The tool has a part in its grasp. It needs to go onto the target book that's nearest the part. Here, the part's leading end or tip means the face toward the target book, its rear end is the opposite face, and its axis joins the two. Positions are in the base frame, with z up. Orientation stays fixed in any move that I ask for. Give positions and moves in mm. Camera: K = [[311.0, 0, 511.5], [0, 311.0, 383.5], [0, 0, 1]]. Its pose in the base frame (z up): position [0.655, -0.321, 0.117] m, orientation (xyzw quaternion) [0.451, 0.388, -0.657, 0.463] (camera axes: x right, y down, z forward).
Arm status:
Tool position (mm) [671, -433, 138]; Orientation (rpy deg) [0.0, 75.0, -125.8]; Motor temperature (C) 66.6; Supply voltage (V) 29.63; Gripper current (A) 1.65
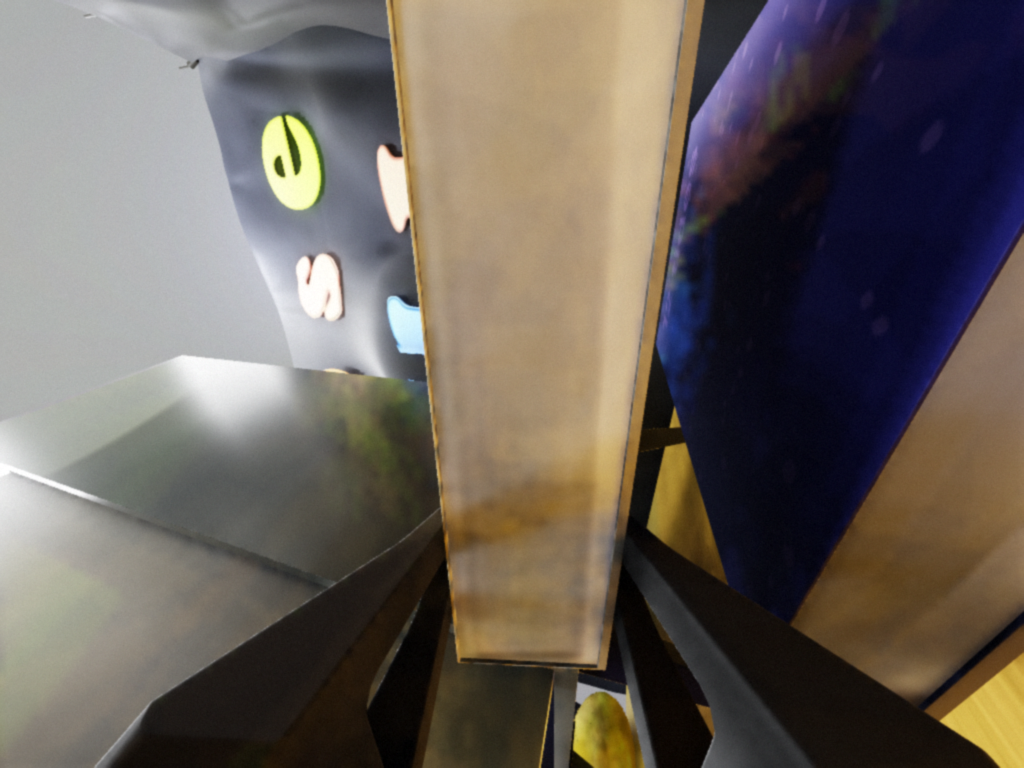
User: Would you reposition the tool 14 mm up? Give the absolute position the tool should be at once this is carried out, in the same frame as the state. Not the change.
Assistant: [671, -433, 152]
